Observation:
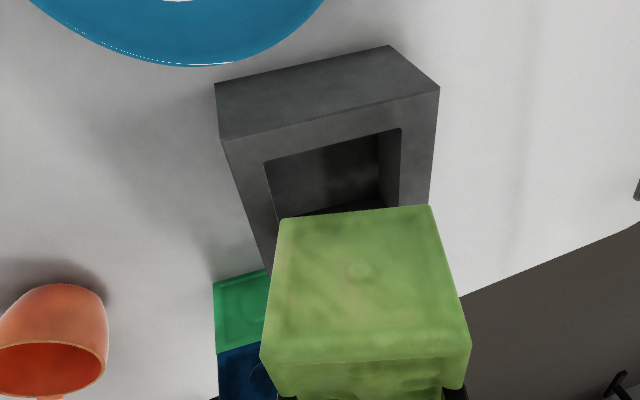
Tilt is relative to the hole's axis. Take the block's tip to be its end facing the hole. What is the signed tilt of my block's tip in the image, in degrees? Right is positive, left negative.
15°
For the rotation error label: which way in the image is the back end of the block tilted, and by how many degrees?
Left, 15°
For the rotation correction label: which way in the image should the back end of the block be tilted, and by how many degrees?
Right, 15°
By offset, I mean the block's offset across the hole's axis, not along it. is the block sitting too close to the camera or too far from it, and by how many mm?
too far from the camera, 12.0 mm
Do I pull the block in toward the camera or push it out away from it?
Pull it in toward the camera, 12.0 mm.
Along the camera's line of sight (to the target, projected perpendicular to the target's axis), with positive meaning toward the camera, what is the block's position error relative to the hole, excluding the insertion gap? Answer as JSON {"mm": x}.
{"mm": -12.0}
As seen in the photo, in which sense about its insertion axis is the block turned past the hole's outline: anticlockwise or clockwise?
anticlockwise
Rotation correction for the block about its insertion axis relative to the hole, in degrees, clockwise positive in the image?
+2
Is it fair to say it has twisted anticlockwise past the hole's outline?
Yes
